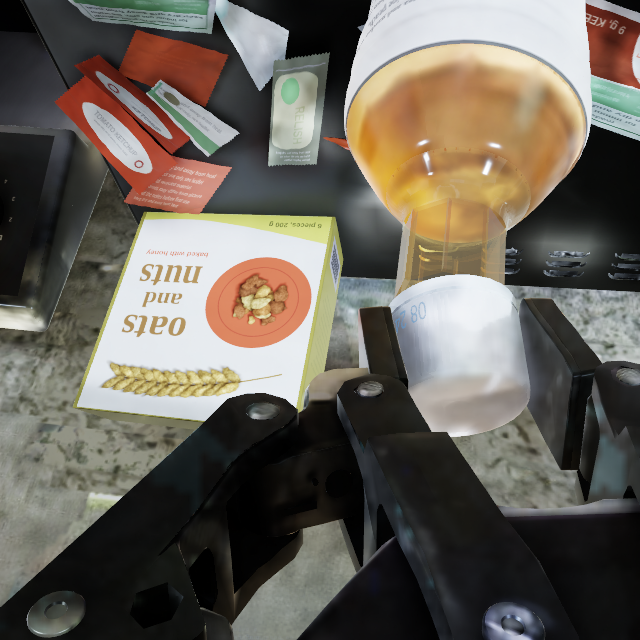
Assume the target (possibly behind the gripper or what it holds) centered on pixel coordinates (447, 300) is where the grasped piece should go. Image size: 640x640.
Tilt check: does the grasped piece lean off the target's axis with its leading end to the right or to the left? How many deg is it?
9 deg left

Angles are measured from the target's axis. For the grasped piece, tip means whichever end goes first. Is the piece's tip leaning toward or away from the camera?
It's leaning away from the camera.

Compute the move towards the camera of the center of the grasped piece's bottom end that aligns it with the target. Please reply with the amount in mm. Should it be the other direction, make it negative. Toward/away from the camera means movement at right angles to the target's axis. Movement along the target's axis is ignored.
0

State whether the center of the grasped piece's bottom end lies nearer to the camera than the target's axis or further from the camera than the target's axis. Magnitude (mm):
0 mm

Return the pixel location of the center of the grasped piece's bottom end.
(449, 316)

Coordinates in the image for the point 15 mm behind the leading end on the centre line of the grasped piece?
(457, 370)

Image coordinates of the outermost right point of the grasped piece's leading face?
(516, 311)

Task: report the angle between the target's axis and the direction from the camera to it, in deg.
56

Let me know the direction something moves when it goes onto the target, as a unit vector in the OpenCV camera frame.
[0.14, -0.85, 0.51]

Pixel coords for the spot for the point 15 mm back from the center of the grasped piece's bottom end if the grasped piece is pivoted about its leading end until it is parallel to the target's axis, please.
(446, 372)

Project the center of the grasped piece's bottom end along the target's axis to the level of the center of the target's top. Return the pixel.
(450, 300)
